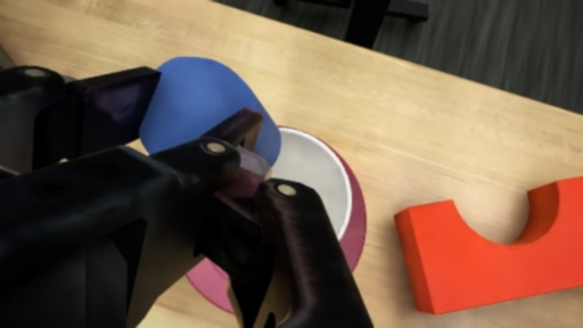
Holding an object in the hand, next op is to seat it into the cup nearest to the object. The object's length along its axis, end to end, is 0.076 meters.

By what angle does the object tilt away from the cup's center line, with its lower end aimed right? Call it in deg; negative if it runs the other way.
8

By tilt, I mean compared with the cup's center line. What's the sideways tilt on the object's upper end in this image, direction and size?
Left, 8°

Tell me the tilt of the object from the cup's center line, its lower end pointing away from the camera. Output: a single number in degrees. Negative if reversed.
12

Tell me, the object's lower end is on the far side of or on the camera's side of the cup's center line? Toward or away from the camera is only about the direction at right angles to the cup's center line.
far side

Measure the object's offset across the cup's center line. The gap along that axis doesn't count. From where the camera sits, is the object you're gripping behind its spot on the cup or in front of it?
Behind
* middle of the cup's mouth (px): [272, 197]
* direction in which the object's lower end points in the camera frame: [0.07, 0.06, 1.00]

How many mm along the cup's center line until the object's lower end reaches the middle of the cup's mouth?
Unclear from nearly end-on: roughly 0 to 12 mm. A side view would settle it.
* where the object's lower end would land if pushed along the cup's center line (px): [243, 147]
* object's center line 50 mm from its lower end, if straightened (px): [233, 100]
